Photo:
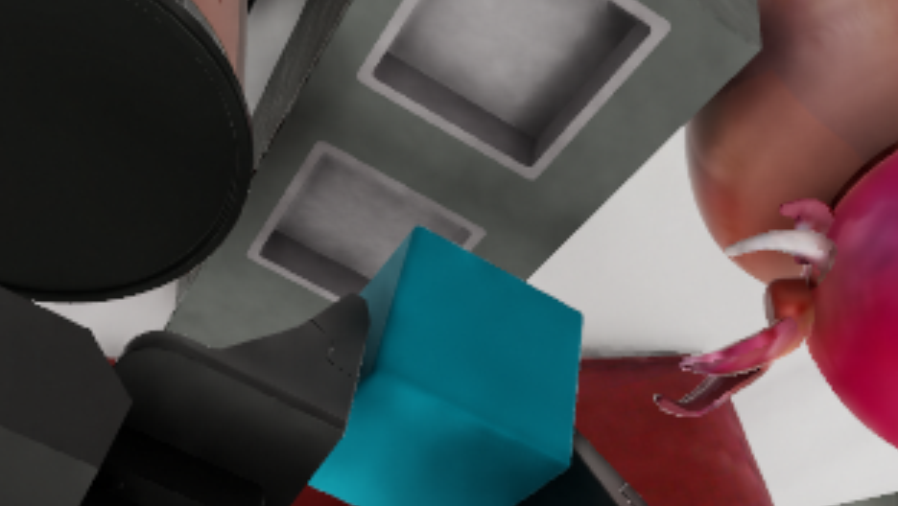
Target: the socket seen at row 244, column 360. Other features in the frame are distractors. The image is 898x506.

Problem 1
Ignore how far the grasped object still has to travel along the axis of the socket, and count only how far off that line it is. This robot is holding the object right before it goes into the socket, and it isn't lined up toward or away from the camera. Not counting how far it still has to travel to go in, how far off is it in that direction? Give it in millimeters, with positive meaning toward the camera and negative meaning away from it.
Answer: +22.4 mm

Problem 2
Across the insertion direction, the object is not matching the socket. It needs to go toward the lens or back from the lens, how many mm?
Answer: Back from the lens, 22.4 mm.

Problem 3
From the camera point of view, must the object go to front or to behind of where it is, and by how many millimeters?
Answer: To behind, 22.4 mm

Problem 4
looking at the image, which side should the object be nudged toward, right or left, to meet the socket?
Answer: left

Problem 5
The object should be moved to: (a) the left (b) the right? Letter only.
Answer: a
